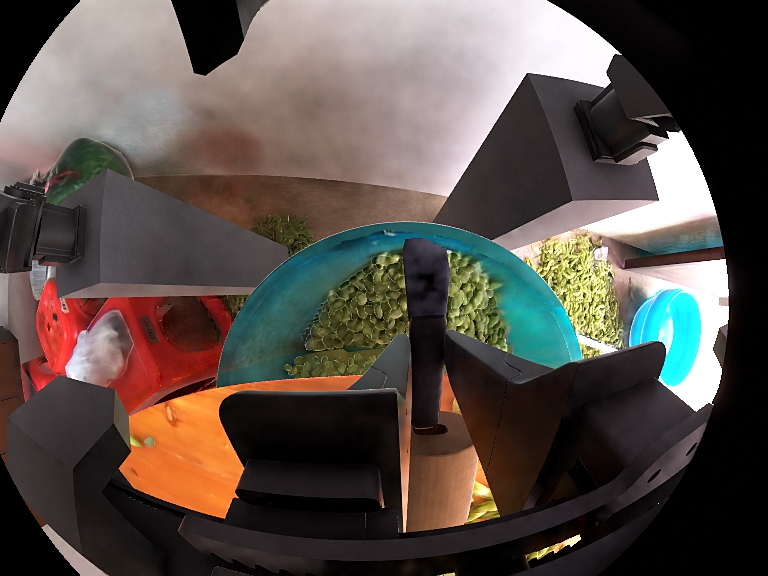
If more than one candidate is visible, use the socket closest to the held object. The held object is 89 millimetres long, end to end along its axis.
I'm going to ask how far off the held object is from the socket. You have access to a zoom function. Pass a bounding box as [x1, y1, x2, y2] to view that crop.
[360, 320, 500, 460]
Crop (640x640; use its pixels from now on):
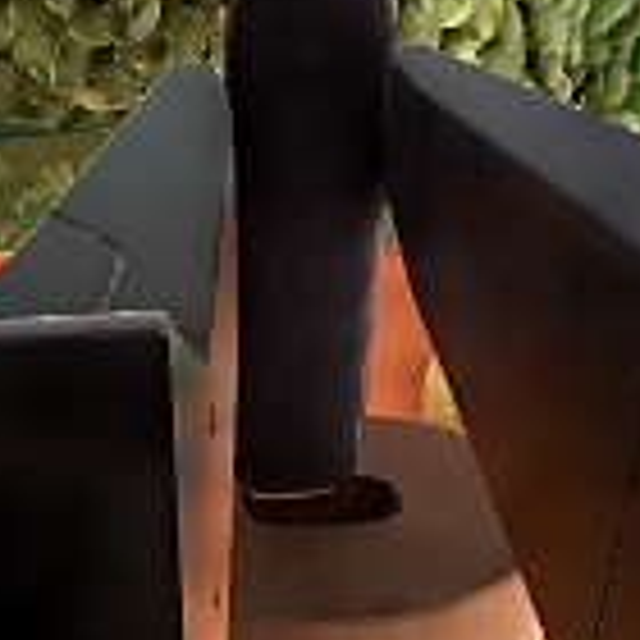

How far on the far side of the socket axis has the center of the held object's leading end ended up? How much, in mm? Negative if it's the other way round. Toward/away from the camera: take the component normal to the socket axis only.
-0.6
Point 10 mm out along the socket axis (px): (325, 416)
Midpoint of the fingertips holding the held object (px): (290, 114)

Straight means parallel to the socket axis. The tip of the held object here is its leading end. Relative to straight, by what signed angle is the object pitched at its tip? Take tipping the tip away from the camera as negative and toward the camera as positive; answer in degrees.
-24°

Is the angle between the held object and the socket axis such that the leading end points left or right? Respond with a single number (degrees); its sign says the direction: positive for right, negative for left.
-1
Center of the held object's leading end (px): (291, 481)
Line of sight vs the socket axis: 63 degrees
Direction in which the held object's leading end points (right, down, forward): [0.05, 0.91, 0.40]
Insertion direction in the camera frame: [0.00, 1.00, -0.01]
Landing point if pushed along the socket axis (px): (290, 502)
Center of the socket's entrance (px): (321, 500)
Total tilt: 24 degrees
